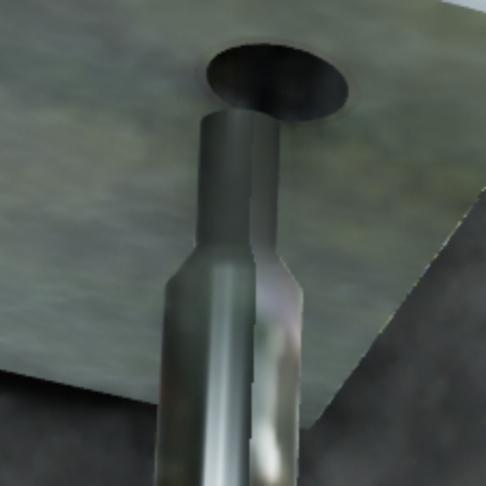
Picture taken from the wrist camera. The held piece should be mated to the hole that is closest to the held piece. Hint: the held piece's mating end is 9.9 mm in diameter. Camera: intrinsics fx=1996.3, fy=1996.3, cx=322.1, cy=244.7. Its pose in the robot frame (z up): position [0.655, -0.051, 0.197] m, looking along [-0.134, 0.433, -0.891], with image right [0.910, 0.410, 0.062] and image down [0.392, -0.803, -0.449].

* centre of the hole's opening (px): (277, 83)
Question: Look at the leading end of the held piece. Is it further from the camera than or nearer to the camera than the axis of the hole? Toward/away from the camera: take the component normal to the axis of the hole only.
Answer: further
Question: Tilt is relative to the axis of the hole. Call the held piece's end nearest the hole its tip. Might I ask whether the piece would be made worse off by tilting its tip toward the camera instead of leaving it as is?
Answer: Yes
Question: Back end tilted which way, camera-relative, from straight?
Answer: Away from the camera.
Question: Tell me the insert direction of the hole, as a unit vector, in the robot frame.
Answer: [-0.28, 0.96, 0.00]
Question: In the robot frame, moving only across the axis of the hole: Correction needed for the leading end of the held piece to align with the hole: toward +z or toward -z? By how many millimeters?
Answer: +z, 3.0 mm
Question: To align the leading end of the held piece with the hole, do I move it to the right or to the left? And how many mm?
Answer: right, 2.2 mm
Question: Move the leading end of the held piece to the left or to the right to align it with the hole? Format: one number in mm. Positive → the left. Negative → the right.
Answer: -2.2
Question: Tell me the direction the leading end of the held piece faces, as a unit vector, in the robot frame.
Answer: [-0.39, 0.91, 0.13]
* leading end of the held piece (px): (240, 125)
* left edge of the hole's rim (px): (206, 71)
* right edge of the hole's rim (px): (348, 96)
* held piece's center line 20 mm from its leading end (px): (229, 384)
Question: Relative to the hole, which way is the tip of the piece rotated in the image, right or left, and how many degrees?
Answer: Left, 7 degrees
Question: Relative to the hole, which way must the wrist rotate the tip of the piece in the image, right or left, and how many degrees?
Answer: Right, 7 degrees
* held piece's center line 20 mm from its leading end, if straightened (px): (196, 369)
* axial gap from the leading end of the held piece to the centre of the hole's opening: 2.2 mm
